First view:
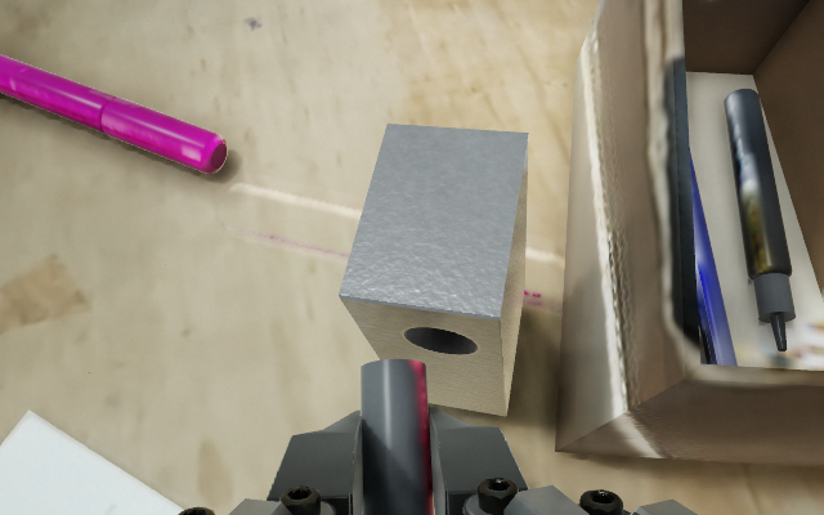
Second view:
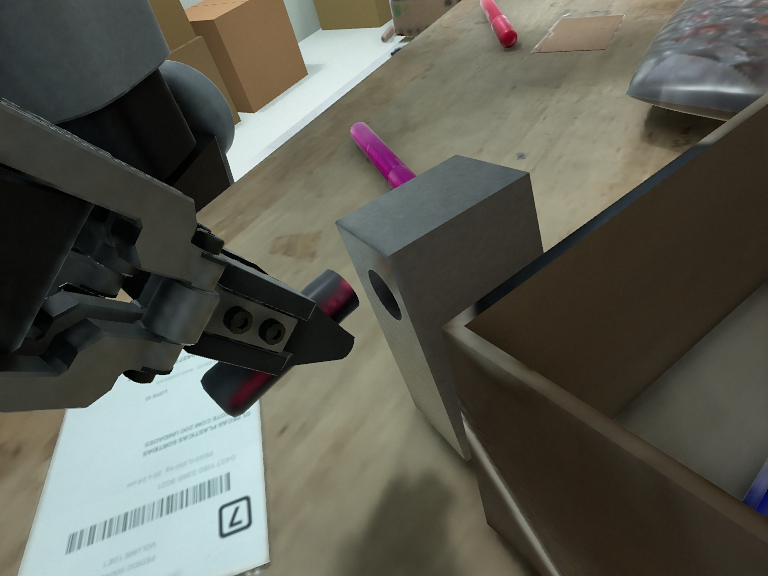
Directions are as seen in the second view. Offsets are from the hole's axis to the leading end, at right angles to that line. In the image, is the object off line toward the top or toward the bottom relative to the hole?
Toward the top

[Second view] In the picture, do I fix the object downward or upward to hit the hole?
Fix it downward in the picture.

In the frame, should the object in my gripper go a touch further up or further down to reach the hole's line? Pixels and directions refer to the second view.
down

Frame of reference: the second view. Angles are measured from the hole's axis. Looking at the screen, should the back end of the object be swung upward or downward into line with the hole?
upward

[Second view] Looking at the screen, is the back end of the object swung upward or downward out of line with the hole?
downward

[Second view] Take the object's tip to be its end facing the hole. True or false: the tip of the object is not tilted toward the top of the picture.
False

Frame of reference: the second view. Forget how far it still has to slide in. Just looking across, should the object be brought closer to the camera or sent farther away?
closer

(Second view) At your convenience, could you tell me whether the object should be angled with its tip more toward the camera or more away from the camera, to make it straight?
Toward
